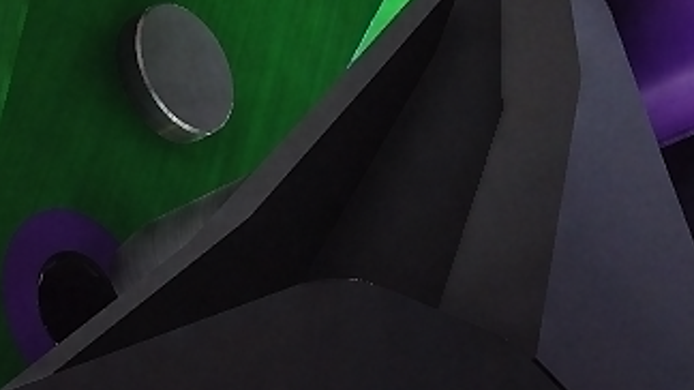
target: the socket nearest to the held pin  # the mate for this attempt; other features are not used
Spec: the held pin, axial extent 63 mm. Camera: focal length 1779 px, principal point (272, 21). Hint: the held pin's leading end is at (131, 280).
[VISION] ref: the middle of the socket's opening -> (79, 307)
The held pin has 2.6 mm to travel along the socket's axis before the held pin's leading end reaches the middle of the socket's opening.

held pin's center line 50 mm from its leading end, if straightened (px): (604, 67)
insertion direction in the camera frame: [-0.74, 0.39, 0.54]
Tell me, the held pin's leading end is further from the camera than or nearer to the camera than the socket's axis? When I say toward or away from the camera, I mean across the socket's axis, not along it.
further
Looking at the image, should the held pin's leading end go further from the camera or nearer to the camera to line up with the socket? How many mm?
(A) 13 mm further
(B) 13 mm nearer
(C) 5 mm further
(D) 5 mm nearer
D
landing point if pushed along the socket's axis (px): (110, 289)
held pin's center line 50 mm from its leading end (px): (605, 63)
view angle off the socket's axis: 47.7°
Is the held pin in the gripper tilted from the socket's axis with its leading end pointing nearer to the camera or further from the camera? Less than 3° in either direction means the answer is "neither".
neither
